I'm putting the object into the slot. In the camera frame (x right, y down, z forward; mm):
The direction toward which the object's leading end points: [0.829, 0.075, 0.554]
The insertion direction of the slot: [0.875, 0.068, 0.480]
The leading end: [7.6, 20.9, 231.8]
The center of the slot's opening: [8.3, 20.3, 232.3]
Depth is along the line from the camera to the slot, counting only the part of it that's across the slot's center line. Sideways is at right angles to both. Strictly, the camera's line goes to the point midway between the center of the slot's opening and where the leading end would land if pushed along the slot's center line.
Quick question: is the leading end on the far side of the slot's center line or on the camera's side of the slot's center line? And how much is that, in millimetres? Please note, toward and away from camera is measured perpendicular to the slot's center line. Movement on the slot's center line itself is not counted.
Camera's side, 0.1 mm
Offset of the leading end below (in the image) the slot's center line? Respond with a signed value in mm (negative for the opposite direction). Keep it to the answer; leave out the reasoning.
+0.7
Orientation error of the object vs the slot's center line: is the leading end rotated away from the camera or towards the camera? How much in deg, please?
Away, 5°
